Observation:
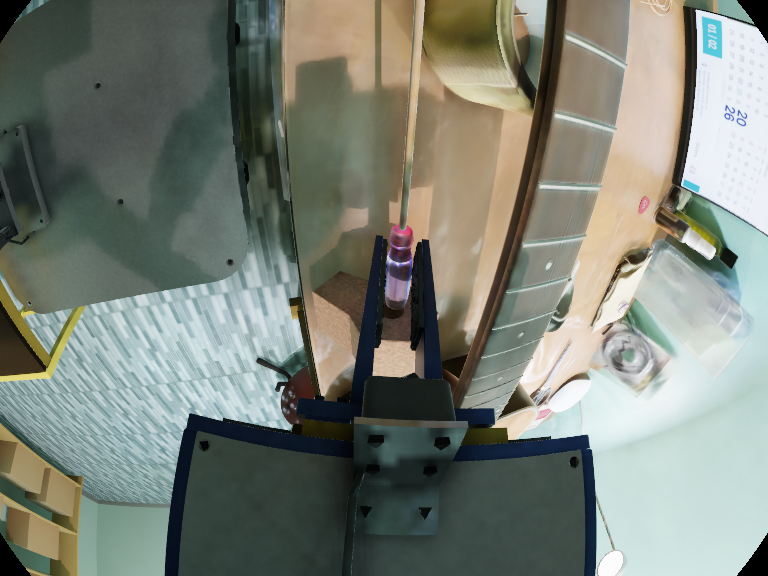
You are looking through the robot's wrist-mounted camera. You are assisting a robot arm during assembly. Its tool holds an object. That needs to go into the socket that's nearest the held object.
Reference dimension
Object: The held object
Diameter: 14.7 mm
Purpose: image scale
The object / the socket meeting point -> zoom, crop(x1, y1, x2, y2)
crop(350, 210, 470, 330)
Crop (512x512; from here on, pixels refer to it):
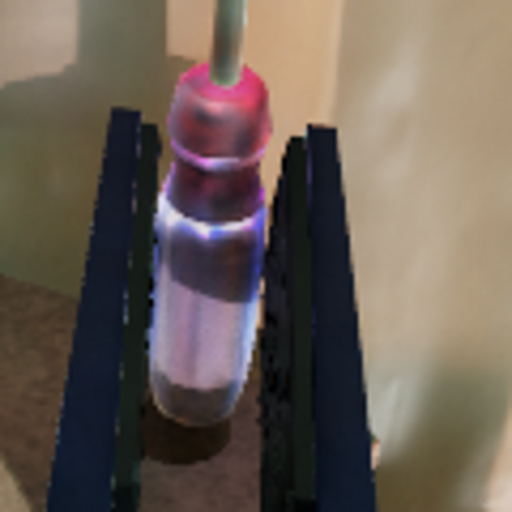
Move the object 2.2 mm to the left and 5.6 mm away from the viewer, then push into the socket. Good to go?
No. That move goes the wrong way. Swing the object's back end 7 degrees away from the viewer, pivoting on its leading end. Shift the object 2.2 mm to the left and 5.6 mm toward the viewer. Then guide it straight in.
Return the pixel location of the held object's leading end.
[195, 399]
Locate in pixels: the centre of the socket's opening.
[178, 428]
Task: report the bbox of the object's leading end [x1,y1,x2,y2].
[153, 369, 237, 431]
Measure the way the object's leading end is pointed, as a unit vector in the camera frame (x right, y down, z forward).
[-0.03, 0.70, 0.71]
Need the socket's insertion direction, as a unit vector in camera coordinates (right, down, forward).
[-0.02, 0.78, 0.62]
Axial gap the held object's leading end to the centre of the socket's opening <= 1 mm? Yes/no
yes
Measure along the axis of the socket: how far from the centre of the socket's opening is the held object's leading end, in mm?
0.7 mm
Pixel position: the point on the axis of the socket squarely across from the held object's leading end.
[178, 424]
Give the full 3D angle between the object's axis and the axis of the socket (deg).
7
